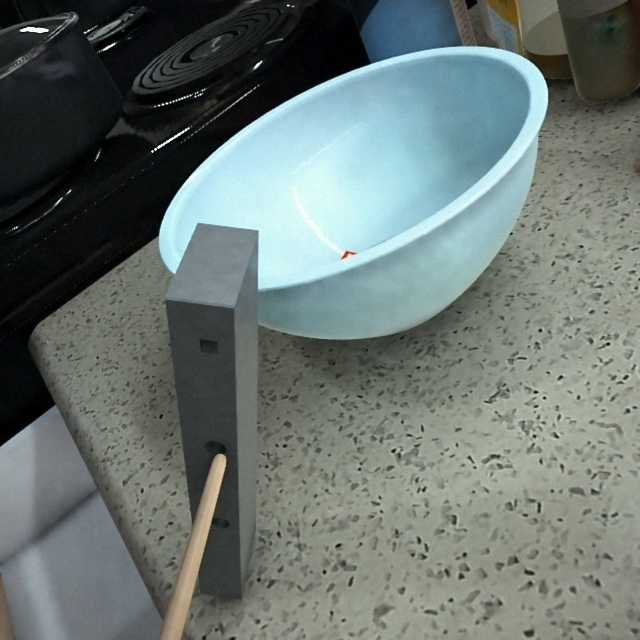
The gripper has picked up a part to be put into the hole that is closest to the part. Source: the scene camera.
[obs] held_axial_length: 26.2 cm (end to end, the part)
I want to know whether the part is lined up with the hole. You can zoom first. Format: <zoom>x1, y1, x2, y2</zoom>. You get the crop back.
<zoom>120, 370, 300, 550</zoom>
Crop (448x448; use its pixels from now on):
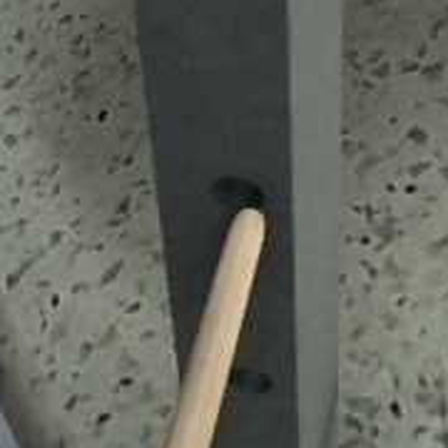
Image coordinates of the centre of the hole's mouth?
(237, 194)
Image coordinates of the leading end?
(253, 210)
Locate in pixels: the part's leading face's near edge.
(253, 207)
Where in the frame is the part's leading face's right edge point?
(268, 214)
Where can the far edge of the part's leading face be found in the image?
(252, 213)
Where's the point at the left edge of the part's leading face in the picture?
(237, 206)
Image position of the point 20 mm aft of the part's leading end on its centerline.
(199, 400)
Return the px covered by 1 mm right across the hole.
9.0
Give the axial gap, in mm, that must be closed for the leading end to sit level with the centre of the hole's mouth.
4.7 mm
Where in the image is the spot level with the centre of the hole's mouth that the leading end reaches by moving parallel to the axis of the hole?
(262, 174)
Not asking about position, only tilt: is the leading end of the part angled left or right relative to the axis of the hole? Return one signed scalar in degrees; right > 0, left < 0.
1
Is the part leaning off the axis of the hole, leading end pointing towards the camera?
Yes
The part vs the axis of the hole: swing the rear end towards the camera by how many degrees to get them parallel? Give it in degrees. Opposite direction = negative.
24
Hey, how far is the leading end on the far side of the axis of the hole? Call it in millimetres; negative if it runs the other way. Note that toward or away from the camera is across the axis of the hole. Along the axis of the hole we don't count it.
-4.7
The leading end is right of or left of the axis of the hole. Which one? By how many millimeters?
Right, 2.1 mm
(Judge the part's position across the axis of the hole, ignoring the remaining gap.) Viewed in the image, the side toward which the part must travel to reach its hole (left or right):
Left
